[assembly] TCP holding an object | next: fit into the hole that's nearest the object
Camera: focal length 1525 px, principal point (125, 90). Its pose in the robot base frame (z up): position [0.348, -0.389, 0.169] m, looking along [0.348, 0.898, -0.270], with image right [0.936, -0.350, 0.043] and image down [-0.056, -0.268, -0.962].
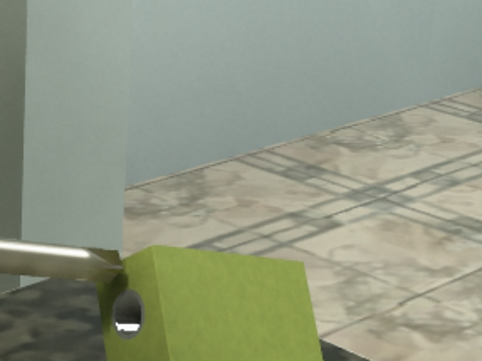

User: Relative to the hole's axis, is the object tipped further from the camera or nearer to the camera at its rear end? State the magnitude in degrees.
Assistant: nearer, 1°
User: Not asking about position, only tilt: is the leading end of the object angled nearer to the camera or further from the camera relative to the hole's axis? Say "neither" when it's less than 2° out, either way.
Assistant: neither
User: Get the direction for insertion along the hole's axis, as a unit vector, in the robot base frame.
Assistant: [0.92, 0.28, -0.29]
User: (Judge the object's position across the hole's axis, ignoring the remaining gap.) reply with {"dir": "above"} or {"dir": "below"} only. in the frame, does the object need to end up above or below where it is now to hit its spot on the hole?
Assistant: {"dir": "below"}
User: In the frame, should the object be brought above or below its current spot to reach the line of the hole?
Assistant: Below
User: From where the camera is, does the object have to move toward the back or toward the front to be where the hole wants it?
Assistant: front
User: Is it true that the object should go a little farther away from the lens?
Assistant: No
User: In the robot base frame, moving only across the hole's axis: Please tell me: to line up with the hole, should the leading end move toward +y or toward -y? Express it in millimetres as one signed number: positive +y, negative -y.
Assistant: -5.0
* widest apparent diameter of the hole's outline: 40 px
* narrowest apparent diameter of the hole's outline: 26 px
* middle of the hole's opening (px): (128, 314)
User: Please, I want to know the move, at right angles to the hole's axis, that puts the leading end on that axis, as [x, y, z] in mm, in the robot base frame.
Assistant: [-0.5, -5.0, -6.5]
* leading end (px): (118, 266)
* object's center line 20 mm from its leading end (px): (26, 258)
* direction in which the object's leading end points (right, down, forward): [0.74, 0.15, 0.66]
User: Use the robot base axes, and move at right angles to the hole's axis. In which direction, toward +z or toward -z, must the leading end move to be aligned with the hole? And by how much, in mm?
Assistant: -z, 6.5 mm
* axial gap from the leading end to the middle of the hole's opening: 0.8 mm
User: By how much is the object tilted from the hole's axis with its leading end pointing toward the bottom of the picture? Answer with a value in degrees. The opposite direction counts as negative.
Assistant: 0
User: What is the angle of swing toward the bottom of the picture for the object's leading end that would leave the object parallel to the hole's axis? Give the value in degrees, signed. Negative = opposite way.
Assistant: 0
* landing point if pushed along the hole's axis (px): (122, 267)
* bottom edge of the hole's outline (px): (126, 334)
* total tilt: 1°
